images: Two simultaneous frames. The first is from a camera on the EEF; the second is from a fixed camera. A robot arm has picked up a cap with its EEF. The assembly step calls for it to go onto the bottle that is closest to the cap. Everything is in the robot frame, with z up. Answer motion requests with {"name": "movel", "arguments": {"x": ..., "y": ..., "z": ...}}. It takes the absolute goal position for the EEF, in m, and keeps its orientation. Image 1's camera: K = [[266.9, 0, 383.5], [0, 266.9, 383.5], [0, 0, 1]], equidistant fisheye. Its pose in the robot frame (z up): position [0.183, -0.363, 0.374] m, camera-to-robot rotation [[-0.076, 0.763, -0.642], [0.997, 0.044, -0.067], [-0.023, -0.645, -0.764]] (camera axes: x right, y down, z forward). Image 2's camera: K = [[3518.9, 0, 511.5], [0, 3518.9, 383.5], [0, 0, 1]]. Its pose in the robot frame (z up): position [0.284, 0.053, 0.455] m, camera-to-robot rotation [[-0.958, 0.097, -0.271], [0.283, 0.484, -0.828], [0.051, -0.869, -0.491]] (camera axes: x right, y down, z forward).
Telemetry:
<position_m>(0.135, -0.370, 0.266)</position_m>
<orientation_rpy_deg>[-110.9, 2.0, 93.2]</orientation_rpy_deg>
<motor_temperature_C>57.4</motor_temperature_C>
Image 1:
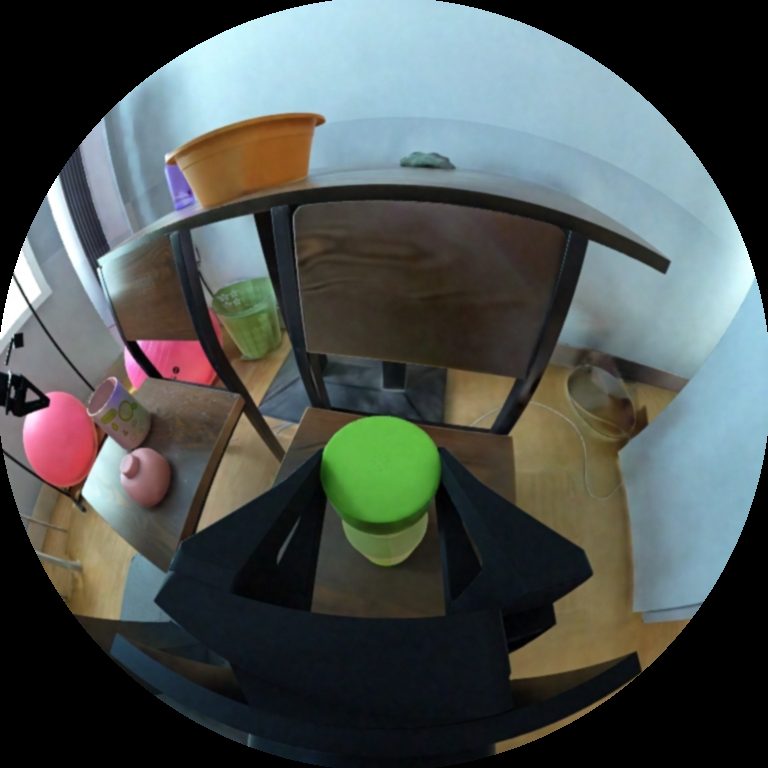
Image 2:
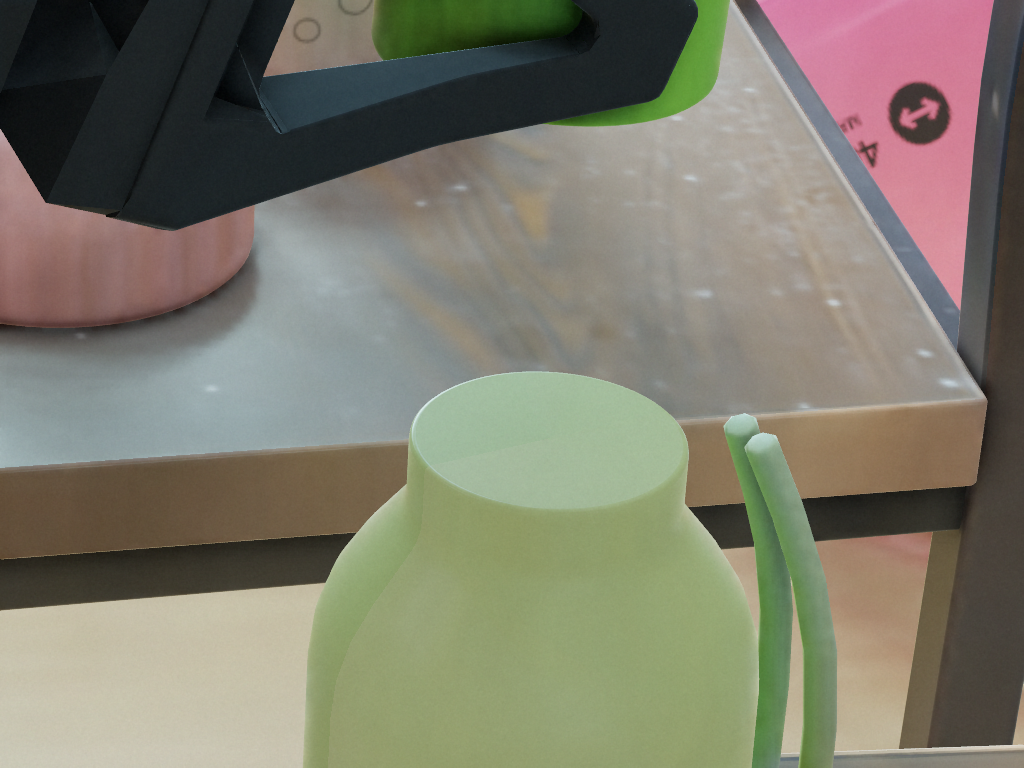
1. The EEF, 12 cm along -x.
{"name": "movel", "arguments": {"x": 0.015, "y": -0.370, "z": 0.266}}

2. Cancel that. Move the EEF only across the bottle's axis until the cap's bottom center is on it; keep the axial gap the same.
{"name": "movel", "arguments": {"x": 0.130, "y": -0.371, "z": 0.266}}

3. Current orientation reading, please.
[-110.9, 2.0, 93.2]
